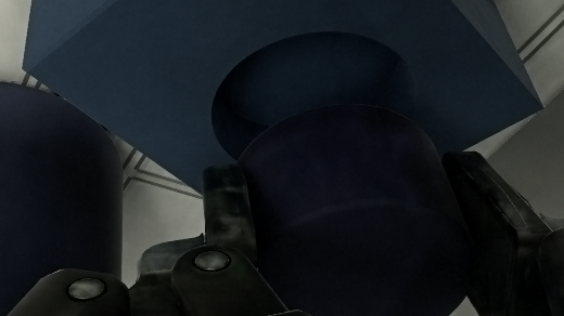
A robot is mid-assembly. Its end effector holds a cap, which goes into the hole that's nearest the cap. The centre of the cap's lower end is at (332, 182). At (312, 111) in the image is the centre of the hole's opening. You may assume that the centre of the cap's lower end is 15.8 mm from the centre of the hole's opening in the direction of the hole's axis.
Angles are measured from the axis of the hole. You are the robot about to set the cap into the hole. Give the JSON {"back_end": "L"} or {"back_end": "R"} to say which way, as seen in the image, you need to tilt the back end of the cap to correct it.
{"back_end": "L"}
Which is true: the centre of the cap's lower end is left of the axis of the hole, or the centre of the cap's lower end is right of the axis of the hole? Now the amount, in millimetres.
right, 1 mm
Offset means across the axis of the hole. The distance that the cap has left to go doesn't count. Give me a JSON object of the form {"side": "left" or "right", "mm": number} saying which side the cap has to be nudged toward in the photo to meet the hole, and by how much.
{"side": "left", "mm": 1}
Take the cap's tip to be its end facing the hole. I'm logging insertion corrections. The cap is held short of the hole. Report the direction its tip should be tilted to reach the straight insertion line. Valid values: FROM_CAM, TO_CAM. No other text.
TO_CAM
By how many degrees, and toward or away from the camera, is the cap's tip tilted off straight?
5 degrees, away from the camera.
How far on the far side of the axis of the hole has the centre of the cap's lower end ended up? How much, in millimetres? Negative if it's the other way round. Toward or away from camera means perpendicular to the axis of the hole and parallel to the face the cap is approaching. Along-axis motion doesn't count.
6
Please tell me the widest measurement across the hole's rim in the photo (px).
208 px
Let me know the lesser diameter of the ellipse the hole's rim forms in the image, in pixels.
143 px
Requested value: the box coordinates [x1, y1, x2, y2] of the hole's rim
[211, 31, 417, 178]
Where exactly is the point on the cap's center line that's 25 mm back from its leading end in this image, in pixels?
(355, 276)
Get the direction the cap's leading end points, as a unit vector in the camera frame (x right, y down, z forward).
[-0.01, -0.66, 0.75]
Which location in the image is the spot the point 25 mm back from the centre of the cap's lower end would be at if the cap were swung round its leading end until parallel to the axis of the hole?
(353, 285)
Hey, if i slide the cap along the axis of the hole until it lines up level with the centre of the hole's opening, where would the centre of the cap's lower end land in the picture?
(321, 127)
